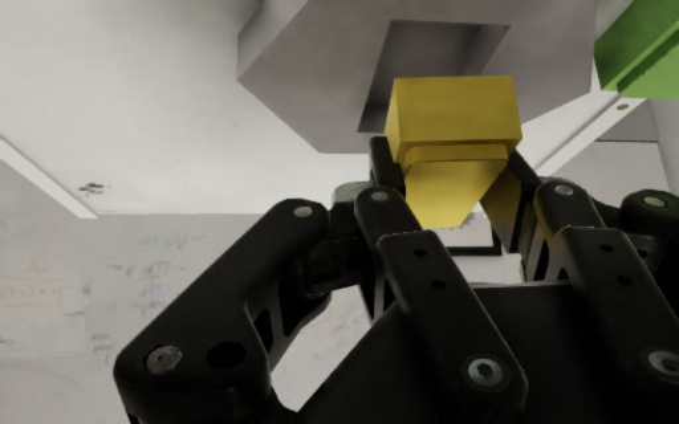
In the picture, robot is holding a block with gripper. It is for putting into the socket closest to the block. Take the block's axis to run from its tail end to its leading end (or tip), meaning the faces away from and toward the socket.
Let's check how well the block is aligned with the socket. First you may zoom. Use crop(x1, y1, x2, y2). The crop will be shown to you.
crop(290, 0, 640, 350)
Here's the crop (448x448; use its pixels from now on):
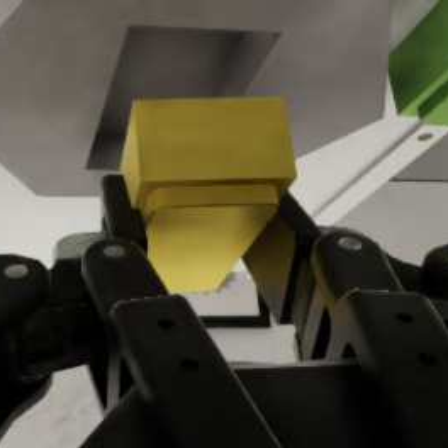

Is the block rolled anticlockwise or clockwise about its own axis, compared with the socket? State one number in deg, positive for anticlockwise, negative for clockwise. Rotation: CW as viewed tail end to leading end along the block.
6

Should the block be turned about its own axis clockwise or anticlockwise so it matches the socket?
Clockwise

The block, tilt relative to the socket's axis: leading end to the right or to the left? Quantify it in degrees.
0°

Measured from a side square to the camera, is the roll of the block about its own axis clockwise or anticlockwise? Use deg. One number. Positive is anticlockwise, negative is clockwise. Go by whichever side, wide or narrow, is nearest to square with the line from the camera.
-13

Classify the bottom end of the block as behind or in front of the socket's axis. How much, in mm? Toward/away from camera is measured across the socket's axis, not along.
In front, 5.5 mm

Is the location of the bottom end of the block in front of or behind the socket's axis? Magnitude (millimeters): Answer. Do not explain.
In front, 5.5 mm
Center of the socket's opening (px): (166, 112)
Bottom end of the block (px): (180, 170)
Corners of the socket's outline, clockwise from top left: (128, 24), (282, 32), (193, 172), (84, 169)
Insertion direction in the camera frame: [-0.03, -0.95, 0.32]
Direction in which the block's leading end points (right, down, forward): [-0.03, -0.94, 0.33]
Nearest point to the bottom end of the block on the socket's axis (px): (173, 181)
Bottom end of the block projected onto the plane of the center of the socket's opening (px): (173, 100)
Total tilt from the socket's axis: 1°
